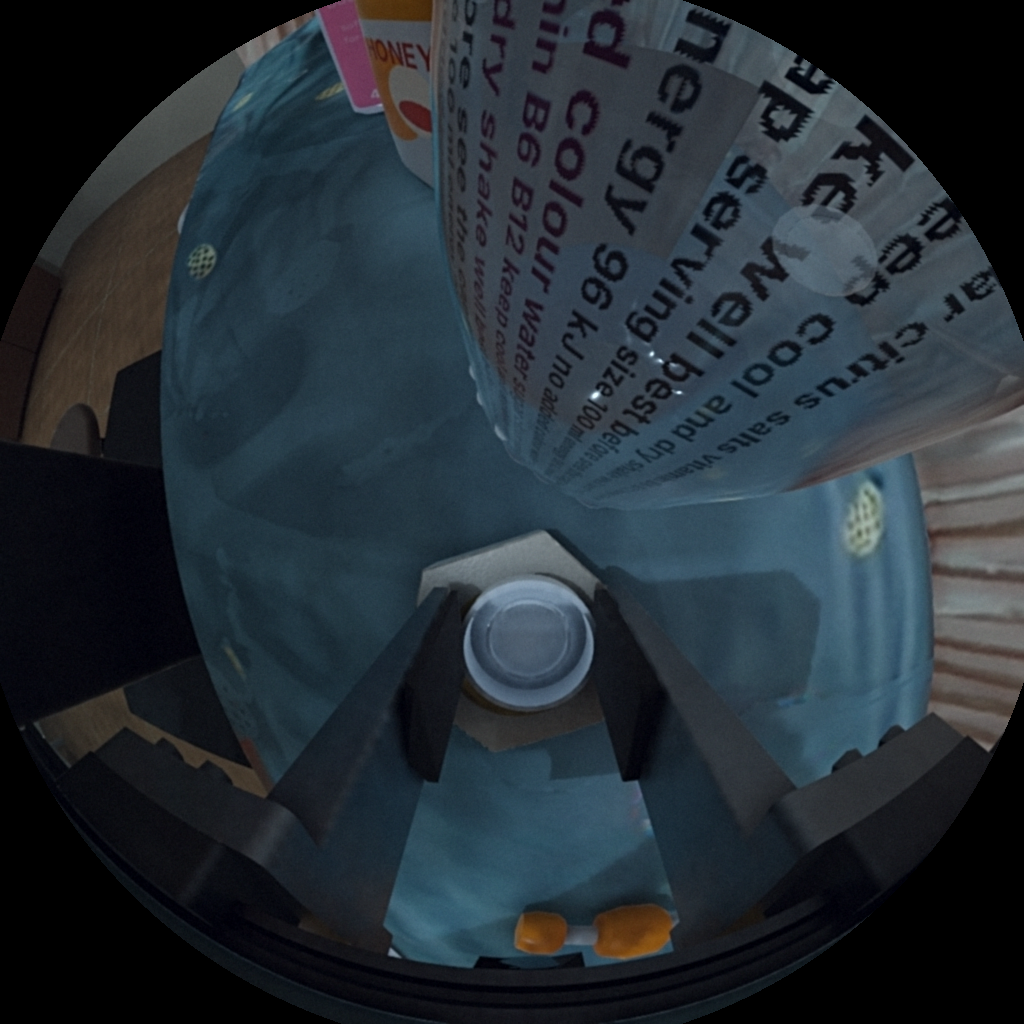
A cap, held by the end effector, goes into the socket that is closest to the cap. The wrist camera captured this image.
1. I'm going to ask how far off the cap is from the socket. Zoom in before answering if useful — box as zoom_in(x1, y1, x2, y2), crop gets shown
zoom_in(380, 450, 690, 760)
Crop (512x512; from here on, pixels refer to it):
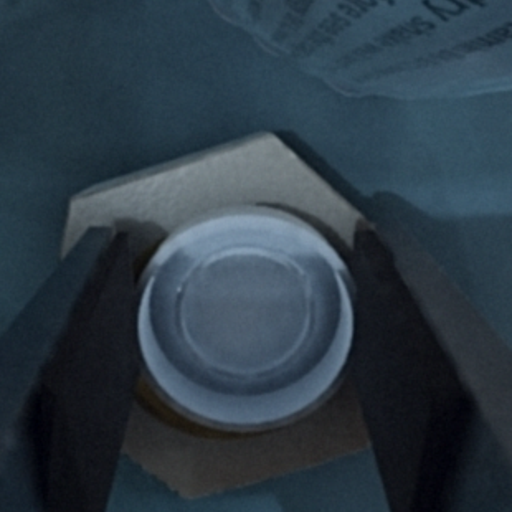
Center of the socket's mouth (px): (226, 337)
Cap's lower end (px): (245, 306)
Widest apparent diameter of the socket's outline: 218 px
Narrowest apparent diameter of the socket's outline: 199 px
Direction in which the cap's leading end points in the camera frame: [0.03, 0.04, 1.00]
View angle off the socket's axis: 20.4 degrees
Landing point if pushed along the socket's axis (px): (244, 305)
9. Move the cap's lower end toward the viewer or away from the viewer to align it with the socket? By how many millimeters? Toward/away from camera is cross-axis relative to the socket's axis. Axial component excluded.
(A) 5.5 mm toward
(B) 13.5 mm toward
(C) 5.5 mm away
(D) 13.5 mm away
C
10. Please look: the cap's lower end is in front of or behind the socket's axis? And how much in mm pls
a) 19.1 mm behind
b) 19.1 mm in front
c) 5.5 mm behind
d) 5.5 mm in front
d
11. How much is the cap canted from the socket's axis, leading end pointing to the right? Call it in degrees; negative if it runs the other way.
1.5
